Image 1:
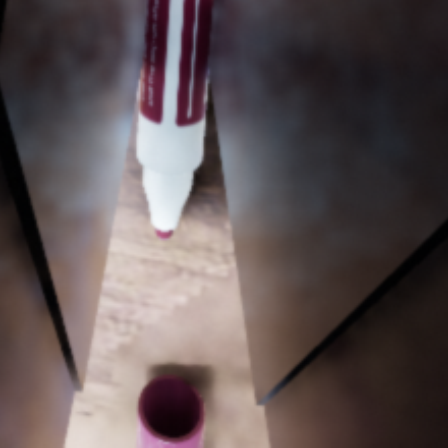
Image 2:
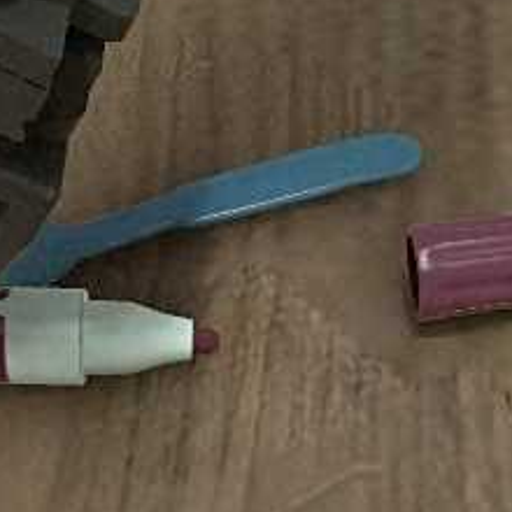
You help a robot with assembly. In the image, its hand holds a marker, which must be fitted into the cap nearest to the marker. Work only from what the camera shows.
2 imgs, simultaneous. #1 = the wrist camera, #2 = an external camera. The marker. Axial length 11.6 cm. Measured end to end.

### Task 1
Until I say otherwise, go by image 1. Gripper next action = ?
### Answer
Swing the marker's tail end 12.3 degrees away from the camera, pivoting on its leading end. Shift the marker 4.3 mm right and 6.4 mm toward the camera. Then push it straight in.
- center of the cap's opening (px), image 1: (171, 406)
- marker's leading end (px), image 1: (163, 236)
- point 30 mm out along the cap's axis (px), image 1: (178, 277)
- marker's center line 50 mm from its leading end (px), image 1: (175, 59)
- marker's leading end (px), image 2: (218, 340)
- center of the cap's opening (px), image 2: (413, 273)
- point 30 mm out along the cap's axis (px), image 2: (243, 295)
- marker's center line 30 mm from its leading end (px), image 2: (51, 336)
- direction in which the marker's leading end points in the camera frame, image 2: [1.00, 0.02, 0.07]
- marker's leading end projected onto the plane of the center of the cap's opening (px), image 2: (416, 315)
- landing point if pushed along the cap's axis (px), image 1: (155, 379)
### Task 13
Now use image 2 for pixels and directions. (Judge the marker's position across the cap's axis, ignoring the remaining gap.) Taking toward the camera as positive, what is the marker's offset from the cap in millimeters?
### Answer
-2.2 mm
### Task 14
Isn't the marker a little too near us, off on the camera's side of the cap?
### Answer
No
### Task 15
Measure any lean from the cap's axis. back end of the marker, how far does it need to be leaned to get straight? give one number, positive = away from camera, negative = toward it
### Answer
+9.0°
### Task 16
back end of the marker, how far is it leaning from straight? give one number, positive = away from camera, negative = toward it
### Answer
-9.0°
